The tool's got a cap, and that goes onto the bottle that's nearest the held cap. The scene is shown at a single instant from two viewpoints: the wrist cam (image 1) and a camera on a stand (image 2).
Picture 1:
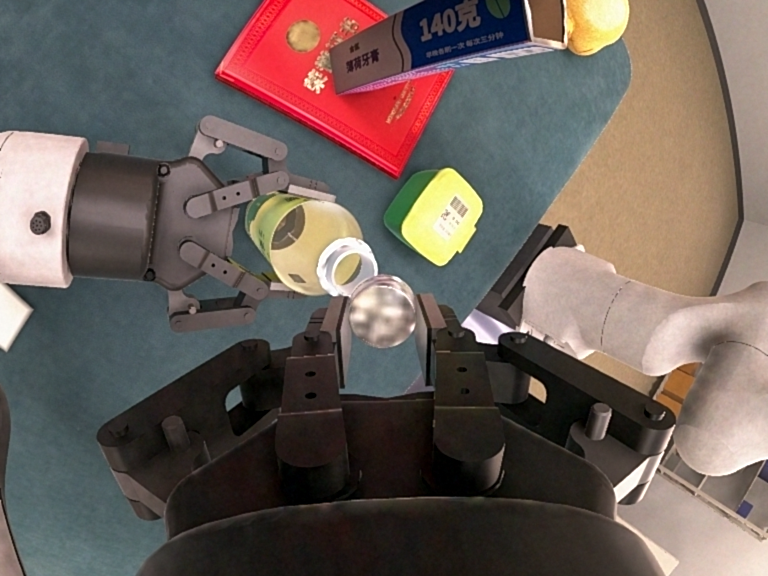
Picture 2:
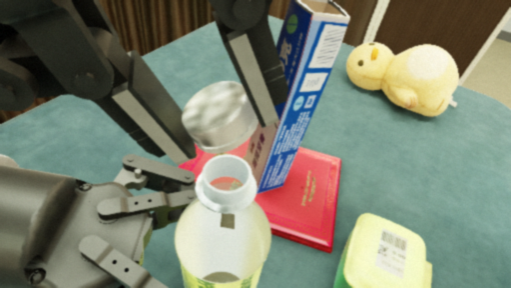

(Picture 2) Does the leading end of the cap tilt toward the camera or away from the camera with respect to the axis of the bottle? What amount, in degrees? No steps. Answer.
Away, 4 degrees
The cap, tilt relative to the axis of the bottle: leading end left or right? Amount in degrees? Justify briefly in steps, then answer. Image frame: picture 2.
Leading end at [226, 125]
10 mm back along its center line: [215, 108]
If it were straight, that would be at [227, 106]
The difference has a component of 11.8 px left
At about 2.67 px/mm, that's 11.8 / 2.67 = 4.4 mm
Its tail end leans asin(4.4 / 10) = 26° that way, so its leading end points right
=> Right, 26 degrees
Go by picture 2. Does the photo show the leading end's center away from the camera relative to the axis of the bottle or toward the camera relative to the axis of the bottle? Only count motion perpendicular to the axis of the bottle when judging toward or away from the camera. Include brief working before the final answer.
Picture 2: leading end at [226, 125], bottle at [227, 172]
Picture 1: leading end at [382, 306], bottle at [355, 273]
Let g be the gap along the axis, d the offset away from picture 2's camera, and s the offset to the right in picture 2
s ≈ -1.8 mm
In picture 2 it looks 18.5 mm out along the axis: 0.63 g + 0.78 d + 0.01 s = 18.5
In picture 1 it looks 17.1 mm out along the axis: 0.47 g - 0.4 d + 0.79 s = 17.1
Solving: g = 35.3 mm, d = -4.8 mm
=> Toward
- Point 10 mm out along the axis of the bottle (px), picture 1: [363, 279]
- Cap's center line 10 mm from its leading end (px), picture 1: [382, 315]
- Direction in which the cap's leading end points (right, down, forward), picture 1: [-0.01, -0.30, 0.96]
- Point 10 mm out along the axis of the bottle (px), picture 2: [228, 159]
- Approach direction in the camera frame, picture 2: [-0.11, 0.70, 0.71]
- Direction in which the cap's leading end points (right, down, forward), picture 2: [0.34, 0.61, 0.71]
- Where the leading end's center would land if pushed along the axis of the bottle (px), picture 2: [223, 179]
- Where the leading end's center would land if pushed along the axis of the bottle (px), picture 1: [350, 282]
